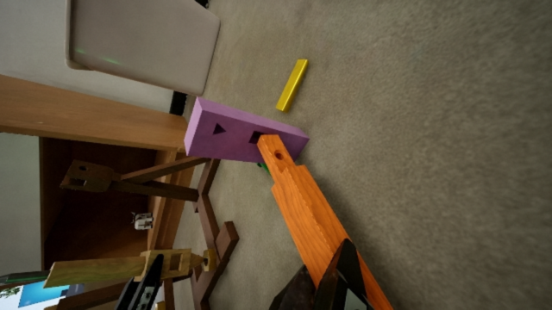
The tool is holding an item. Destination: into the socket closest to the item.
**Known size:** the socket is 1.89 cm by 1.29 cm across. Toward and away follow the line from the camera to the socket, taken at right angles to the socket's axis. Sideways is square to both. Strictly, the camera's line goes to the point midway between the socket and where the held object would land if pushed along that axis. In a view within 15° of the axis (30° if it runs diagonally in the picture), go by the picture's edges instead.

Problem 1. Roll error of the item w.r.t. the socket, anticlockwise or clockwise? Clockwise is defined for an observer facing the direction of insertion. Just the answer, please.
Anticlockwise

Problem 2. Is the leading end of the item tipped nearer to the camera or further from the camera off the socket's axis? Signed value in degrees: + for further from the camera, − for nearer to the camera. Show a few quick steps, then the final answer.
If it were straight, the item would be seen about 44° from end-on
It's seen about 53° from end-on
Its back end leans 53 - 44 = 9° further from the camera, so its leading end points nearer to the camera
Final answer: -9

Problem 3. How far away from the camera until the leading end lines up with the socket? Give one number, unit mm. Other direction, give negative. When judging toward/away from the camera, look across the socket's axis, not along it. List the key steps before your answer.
Leading end at (267, 139), socket at (260, 138)
Gap along the axis ≈ 3.3 mm
Pushed straight in, it lands at (265, 137)
Its miss has a component of 2.4 px further from the camera
Scale that way ≈ 0.81 px/mm
Offset = 2.4 / 0.81 = 3.0 mm
Final answer: -3.0

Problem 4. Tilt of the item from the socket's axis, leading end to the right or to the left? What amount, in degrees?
7 deg right

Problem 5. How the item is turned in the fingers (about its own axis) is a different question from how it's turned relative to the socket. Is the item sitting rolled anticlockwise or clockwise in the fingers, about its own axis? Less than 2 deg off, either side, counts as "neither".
Anticlockwise

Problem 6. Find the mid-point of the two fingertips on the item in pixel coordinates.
(331, 249)

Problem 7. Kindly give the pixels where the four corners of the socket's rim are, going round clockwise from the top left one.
(254, 130), (271, 134), (265, 145), (248, 142)

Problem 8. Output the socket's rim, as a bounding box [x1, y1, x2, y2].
[248, 130, 271, 145]

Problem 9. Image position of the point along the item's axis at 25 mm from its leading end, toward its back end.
(278, 160)

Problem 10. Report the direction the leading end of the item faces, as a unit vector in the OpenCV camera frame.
[-0.40, -0.76, 0.52]
